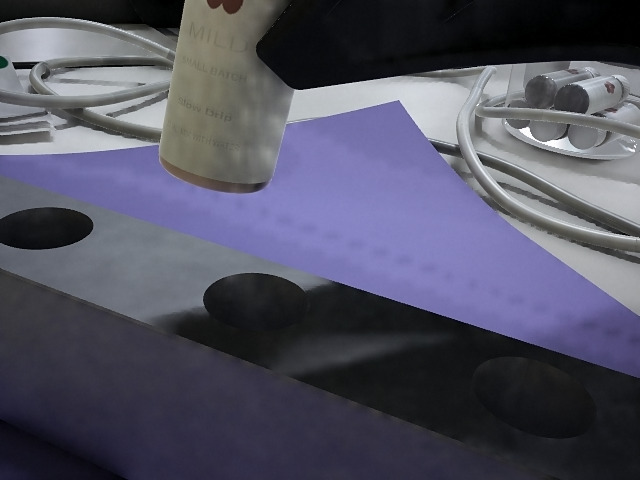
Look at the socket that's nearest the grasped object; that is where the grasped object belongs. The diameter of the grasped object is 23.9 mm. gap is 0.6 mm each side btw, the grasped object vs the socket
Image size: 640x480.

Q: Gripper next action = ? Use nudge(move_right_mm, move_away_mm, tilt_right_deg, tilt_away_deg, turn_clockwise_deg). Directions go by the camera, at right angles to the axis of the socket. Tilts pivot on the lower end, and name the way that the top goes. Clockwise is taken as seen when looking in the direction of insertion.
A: nudge(10.9, 3.1, -9, -4, 0)
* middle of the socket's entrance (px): (256, 299)
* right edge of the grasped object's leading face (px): (269, 186)
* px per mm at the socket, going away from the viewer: 2.3
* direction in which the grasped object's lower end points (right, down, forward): [-0.26, 0.89, 0.37]
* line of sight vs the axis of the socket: 57°
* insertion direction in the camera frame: [-0.11, 0.88, 0.45]
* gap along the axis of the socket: 32.4 mm
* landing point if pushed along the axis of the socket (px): (209, 305)
